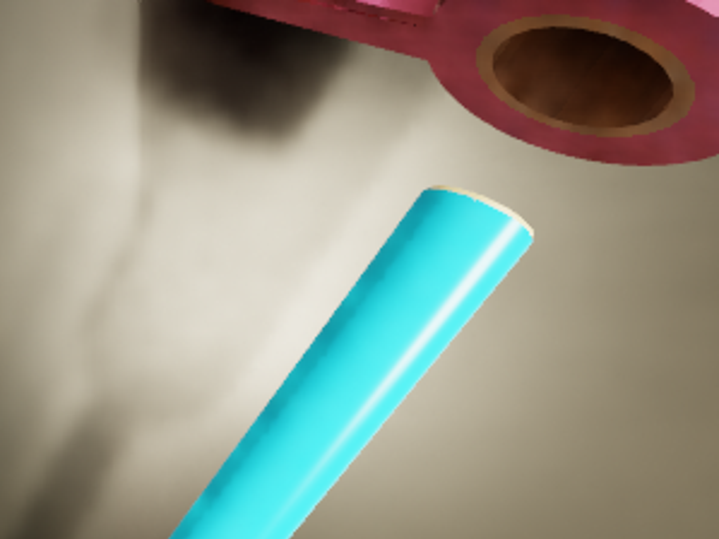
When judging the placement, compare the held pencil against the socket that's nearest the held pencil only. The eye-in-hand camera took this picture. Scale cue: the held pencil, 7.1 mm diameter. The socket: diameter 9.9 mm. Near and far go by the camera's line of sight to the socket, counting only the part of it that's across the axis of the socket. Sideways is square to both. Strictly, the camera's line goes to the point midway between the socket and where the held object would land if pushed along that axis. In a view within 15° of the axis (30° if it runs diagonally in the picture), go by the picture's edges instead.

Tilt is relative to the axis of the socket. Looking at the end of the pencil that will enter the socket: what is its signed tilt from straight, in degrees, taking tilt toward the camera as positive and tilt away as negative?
4°
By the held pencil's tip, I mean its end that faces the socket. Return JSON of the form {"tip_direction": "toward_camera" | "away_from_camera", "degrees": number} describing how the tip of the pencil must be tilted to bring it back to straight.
{"tip_direction": "away_from_camera", "degrees": 4}
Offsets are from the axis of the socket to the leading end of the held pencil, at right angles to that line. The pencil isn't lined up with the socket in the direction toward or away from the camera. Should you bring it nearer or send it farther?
Farther
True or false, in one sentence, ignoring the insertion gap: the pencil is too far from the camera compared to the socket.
False, it is not too far from the camera.
